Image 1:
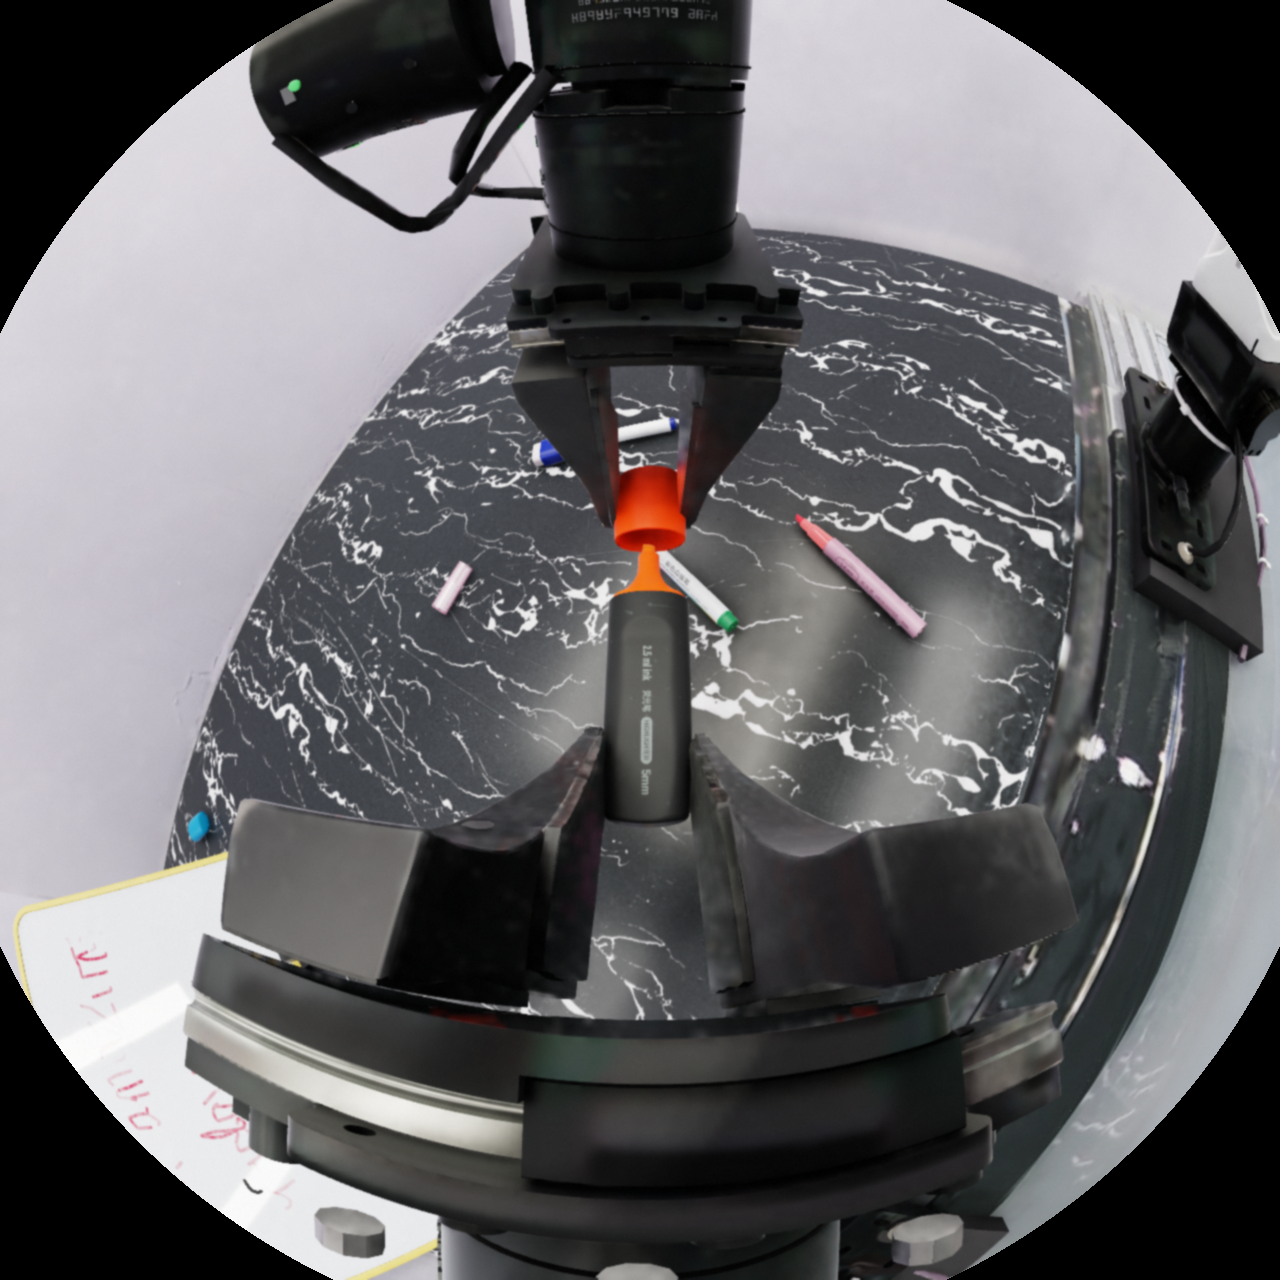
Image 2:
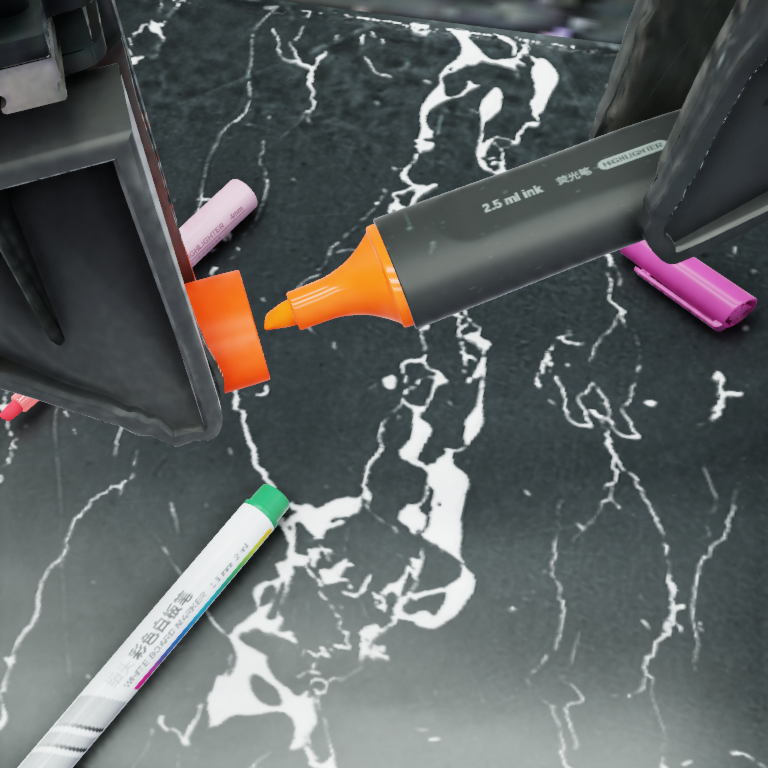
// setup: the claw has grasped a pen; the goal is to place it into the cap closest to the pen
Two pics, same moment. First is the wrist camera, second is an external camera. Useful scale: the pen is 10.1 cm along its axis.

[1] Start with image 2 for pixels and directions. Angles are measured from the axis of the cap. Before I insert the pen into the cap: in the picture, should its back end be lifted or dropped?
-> Dropped
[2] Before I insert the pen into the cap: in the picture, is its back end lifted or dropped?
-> Lifted
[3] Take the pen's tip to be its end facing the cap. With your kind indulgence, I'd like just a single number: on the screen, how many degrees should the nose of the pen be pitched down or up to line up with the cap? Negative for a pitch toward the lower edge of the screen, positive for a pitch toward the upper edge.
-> +5°
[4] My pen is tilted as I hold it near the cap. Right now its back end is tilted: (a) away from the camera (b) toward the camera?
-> b
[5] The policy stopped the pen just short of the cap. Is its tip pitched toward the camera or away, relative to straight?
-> Its tip is pitched away from the camera.
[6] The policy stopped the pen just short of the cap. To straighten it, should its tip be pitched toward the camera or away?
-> Its tip should be pitched toward the camera.
